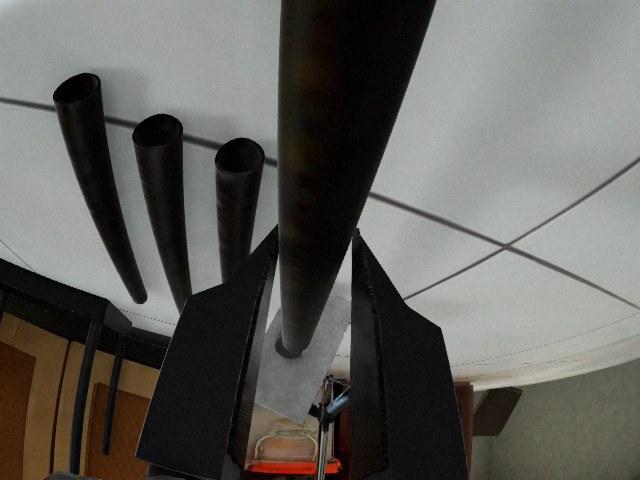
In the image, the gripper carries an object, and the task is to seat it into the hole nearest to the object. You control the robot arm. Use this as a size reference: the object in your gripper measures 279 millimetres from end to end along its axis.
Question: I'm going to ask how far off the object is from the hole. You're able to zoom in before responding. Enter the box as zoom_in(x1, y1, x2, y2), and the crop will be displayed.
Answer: zoom_in(250, 280, 350, 380)
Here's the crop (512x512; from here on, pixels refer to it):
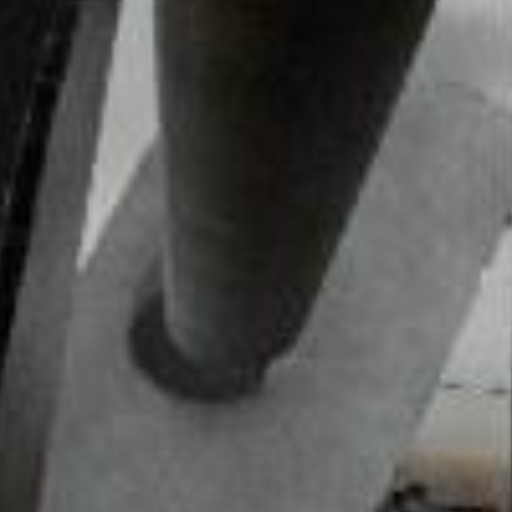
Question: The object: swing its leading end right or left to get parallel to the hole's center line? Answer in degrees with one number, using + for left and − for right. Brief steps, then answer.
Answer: Leading end at (236, 303)
50 mm back along its center line: (252, 208)
If it were straight, that would be at (283, 218)
The difference has a component of 31.2 px left
At about 10.35 px/mm, that's 31.2 / 10.35 = 3.0 mm
Its rear end leans asin(3.0 / 50) = 3° that way, so its leading end points right
So: 3
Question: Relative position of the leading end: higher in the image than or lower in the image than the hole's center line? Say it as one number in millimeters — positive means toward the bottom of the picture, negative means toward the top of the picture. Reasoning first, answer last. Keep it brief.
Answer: Leading end at (236, 303), hole at (211, 321)
Gap along the axis ≈ 3.3 mm
Pushed straight in, it lands at (233, 308)
Its miss has a component of 14.6 px toward the top of the picture
Scale that way ≈ 7.58 px/mm
Offset = 14.6 / 7.58 = 1.9 mm
So: -1.9
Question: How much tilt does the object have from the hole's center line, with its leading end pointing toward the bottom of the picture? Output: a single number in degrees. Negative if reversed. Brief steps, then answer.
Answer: Leading end at (236, 303)
50 mm back along its center line: (252, 208)
If it were straight, that would be at (283, 218)
The difference has a component of 8.6 px toward the top of the picture
At about 10.02 px/mm, that's 8.6 / 10.02 = 0.9 mm
Its rear end leans asin(0.9 / 50) = 1° that way, so its leading end points toward the bottom of the picture
So: 1
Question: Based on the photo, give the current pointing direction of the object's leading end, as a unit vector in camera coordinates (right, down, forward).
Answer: [-0.10, 0.49, 0.87]
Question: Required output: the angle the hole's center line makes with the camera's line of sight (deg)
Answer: 10°
